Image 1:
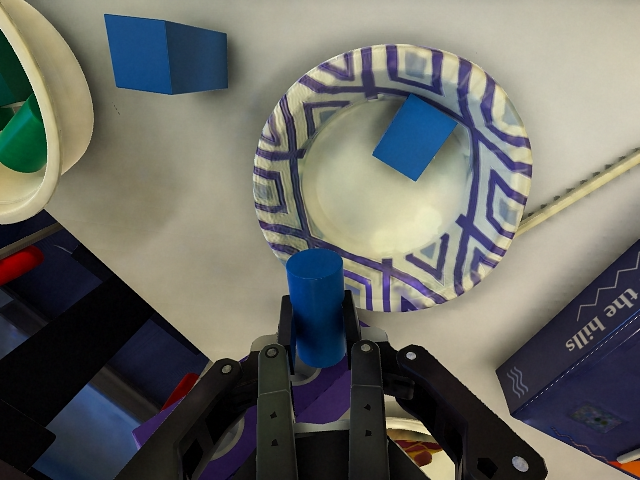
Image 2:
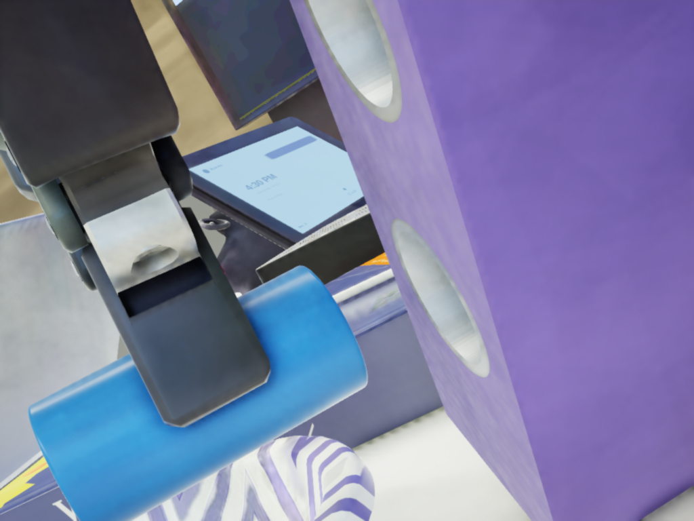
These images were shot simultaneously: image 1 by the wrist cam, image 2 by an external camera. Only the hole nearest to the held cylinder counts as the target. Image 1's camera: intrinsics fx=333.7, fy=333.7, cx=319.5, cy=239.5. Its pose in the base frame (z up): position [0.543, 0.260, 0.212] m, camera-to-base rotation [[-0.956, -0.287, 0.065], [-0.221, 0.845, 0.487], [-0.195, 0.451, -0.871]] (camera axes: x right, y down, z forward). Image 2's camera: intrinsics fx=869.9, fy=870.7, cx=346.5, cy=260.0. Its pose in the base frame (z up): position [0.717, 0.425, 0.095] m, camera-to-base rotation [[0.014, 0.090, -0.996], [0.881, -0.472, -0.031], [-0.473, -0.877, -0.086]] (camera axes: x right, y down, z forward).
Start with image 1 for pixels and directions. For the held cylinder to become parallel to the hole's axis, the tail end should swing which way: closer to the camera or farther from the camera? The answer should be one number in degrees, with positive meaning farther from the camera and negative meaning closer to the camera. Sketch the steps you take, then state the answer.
Leading end at [321, 348]
50 mm back along its center line: [315, 278]
If it were straight, that would be at [326, 278]
The difference has a component of 0.2 px closer to the camera
At about 1.1 px/mm, that's 0.2 / 1.1 = 0.2 mm
Its tail end leans asin(0.2 / 50) = 0° that way
Answer: 0
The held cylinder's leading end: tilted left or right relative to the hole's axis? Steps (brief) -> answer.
Leading end at [321, 348]
50 mm back along its center line: [315, 278]
If it were straight, that would be at [326, 278]
The difference has a component of 11.1 px left
At about 1.92 px/mm, that's 11.1 / 1.92 = 5.8 mm
Its tail end leans asin(5.8 / 50) = 7° that way, so its leading end points right
Answer: Right
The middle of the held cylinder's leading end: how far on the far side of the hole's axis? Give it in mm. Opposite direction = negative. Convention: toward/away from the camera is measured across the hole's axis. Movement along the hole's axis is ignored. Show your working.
Image 1: leading end at [321, 348], hole at [294, 362]
Image 2: leading end at [332, 325], hole at [438, 298]
Let g be the gap along the axis, d the offset away from image 1's camera, and s the offset to the right in image 1
s ≈ 16.3 mm
In image 1 it looks 7.3 mm out along the axis: 0.67 g + 0.74 d - 0.04 s = 7.3
In image 2 it looks 22.0 mm out along the axis: 0.98 g + 0.22 s = 22.0
Solving: g = 18.8 mm, d = -6.3 mm
Answer: -6.3
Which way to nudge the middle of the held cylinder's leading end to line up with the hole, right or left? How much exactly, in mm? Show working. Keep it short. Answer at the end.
Leading end at [321, 348], hole at [294, 362]
Gap along the axis ≈ 18.9 mm
Pushed straight in, it lands at [320, 371]
Its miss has a component of 26.1 px right
Scale that way ≈ 1.6 px/mm
Offset = 26.1 / 1.6 = 16.3 mm
Answer: Left, 16.3 mm
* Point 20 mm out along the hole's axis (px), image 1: [295, 338]
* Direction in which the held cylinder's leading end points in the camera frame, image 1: [0.07, 0.88, 0.47]
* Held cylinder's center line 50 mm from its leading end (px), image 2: [113, 446]
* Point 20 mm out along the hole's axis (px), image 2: [349, 349]
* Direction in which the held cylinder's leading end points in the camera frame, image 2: [0.85, -0.45, 0.26]
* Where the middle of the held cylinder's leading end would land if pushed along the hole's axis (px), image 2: [409, 282]
